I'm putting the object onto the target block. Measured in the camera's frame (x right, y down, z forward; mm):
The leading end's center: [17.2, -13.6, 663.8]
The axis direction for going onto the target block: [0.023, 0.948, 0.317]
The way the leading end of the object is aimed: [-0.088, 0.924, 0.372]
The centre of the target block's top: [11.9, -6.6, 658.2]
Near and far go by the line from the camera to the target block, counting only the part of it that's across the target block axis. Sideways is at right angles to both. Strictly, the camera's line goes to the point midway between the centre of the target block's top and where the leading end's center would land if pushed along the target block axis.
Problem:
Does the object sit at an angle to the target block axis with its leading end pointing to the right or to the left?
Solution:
Left

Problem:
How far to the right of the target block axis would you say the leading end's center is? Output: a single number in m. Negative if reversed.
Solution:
0.0053

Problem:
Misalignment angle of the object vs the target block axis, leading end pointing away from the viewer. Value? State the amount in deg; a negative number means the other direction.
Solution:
3.3

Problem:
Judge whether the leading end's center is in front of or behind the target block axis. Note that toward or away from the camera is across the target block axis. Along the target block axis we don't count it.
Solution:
Behind
